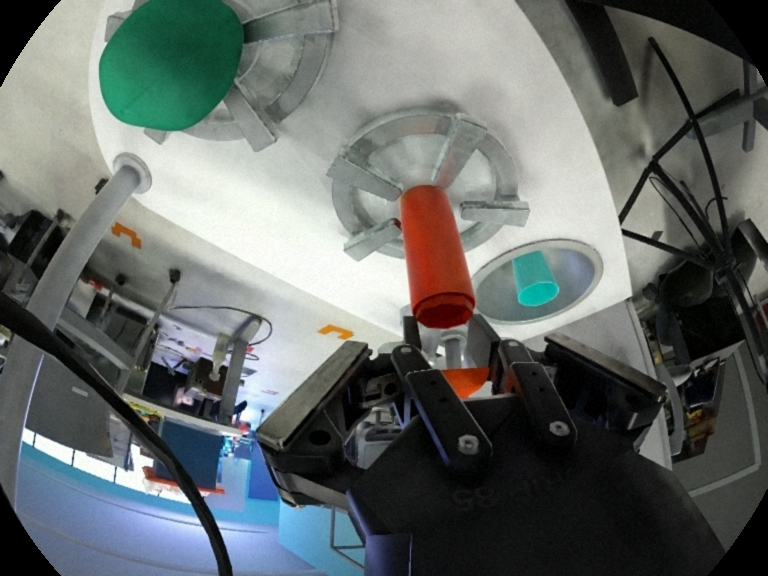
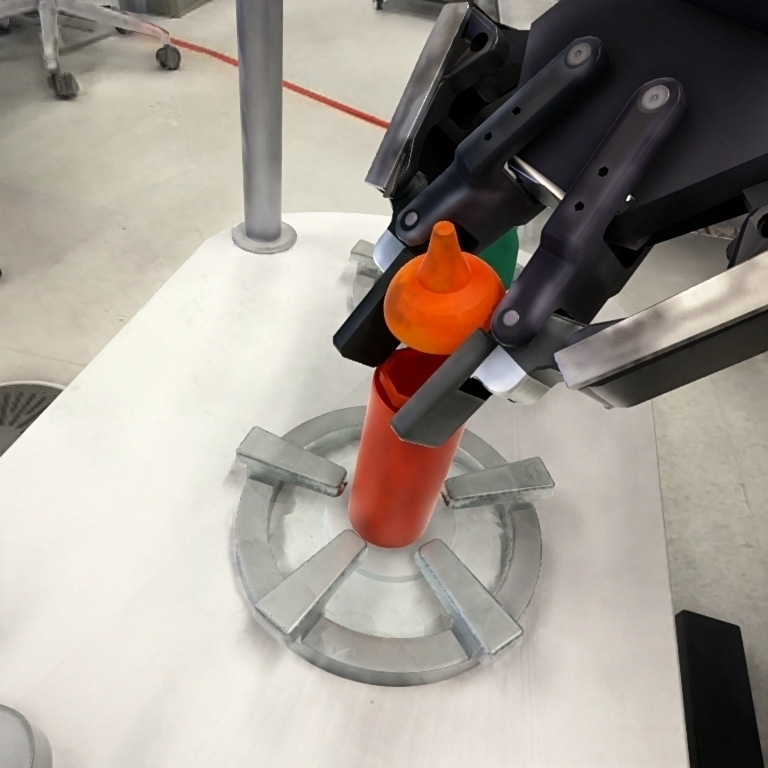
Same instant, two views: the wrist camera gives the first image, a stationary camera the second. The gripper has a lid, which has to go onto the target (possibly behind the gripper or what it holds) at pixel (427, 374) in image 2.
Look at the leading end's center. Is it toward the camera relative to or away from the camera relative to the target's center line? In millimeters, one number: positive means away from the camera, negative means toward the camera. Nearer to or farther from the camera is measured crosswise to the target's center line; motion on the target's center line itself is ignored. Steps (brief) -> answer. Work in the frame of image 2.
Image 2: leading end at (445, 307), target at (427, 374)
Image 1: leading end at (452, 369), target at (444, 316)
Let g be the gap along the axis, d the offset away from image 2's camera, and s the offset to the right in image 2
s ≈ 1.0 mm
In image 2 it looks 19.9 mm out along the axis: 0.74 g + 0.68 d = 19.9
In image 1 it looks 25.3 mm out along the axis: 0.88 g - 0.38 d - 0.28 s = 25.3
Solving: g = 28.4 mm, d = -1.6 mm
Answer: -1.6
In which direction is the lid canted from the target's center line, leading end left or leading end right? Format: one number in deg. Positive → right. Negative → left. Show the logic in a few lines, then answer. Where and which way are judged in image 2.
Leading end at (445, 307)
20 mm back along its center line: (442, 253)
If it were straight, that would be at (458, 246)
The difference has a component of 14.3 px left
At about 3.85 px/mm, that's 14.3 / 3.85 = 3.7 mm
Its rear end leans asin(3.7 / 20) = 11° that way, so its leading end points right
Answer: 11
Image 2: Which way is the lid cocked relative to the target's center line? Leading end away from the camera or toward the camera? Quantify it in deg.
away, 11 degrees
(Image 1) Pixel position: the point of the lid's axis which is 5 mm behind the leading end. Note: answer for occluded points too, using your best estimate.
(452, 380)
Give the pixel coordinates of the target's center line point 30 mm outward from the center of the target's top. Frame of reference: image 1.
(448, 372)
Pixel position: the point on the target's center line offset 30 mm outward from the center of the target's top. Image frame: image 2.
(443, 298)
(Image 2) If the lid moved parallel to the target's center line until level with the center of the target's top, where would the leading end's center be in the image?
(429, 378)
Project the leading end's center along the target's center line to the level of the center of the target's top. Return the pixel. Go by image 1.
(448, 317)
